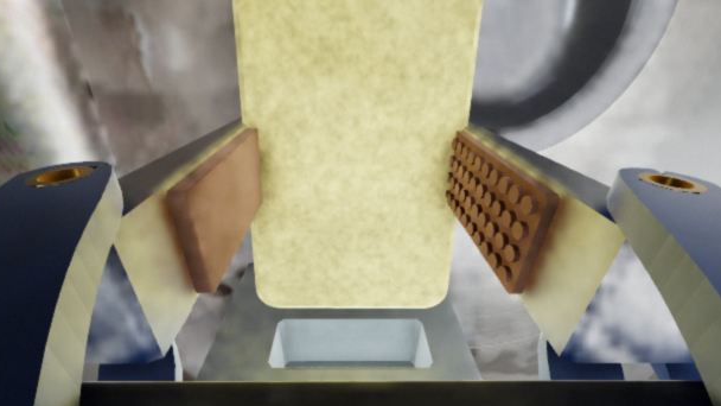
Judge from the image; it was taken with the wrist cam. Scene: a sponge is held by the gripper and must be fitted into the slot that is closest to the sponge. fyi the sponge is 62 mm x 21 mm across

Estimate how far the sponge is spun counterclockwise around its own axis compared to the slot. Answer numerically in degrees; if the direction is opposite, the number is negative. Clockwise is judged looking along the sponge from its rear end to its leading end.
1
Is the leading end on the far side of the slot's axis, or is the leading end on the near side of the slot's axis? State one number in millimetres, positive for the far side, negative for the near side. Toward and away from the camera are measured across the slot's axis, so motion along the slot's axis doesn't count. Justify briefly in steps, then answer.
Leading end at [351, 293], slot at [350, 341]
Gap along the axis ≈ 30.0 mm
Pushed straight in, it lands at [350, 348]
Its miss has a component of 7.0 px to the near side
Scale that way ≈ 2.13 px/mm
Offset = 7.0 / 2.13 = 3.3 mm
Answer: -3.3
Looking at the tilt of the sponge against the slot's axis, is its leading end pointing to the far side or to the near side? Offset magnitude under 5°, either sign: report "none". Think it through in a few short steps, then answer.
If it were straight, the sponge would be seen about 45° from end-on
It's seen about 59° from end-on
Its rear end leans 59 - 45 = 14° to the far side, so its leading end points to the near side
Answer: near side
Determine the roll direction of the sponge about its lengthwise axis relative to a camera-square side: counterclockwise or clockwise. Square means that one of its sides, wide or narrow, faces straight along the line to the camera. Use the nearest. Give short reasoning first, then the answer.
Across its leading end, its midline runs from [271, 293] to [430, 294]
Square to the camera, that would run from [272, 292] to [431, 295]
So it's rolled about 2° counterclockwise
Answer: counterclockwise
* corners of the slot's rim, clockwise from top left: [278, 319], [421, 319], [434, 367], [266, 367]
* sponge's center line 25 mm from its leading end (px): [352, 227]
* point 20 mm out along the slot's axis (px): [350, 307]
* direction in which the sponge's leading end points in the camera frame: [-0.01, 0.96, 0.28]
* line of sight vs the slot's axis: 37°
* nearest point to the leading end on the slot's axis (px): [351, 287]
